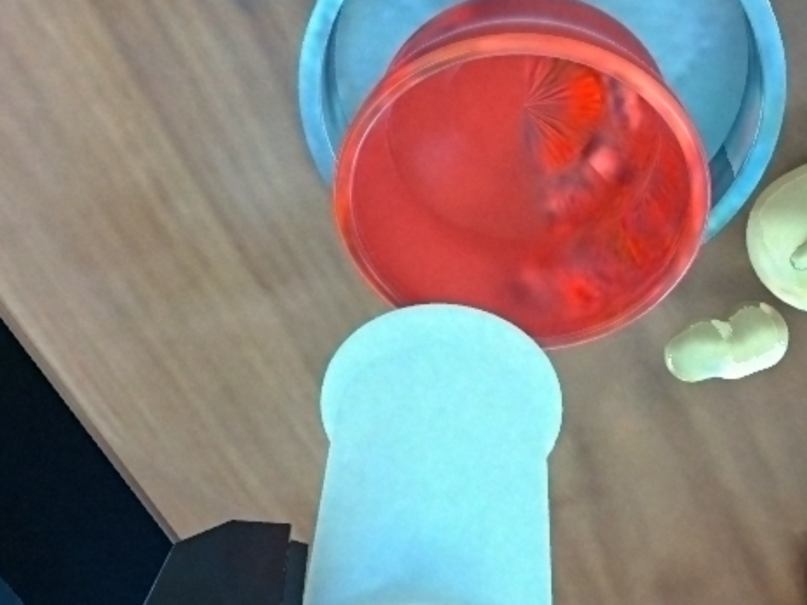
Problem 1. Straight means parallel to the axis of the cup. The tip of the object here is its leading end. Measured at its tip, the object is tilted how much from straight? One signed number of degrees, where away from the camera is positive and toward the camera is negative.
+4°
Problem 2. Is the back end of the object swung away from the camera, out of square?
No
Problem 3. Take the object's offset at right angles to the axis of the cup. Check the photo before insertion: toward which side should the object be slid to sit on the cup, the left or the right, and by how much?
The right, 8.1 mm
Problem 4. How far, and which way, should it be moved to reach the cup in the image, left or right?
8.1 mm right
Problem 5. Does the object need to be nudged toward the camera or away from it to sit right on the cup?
Toward it
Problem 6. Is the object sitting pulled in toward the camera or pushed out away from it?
Pushed out away from the camera, 17.6 mm.
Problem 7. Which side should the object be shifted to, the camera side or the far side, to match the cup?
The camera side, 17.6 mm.
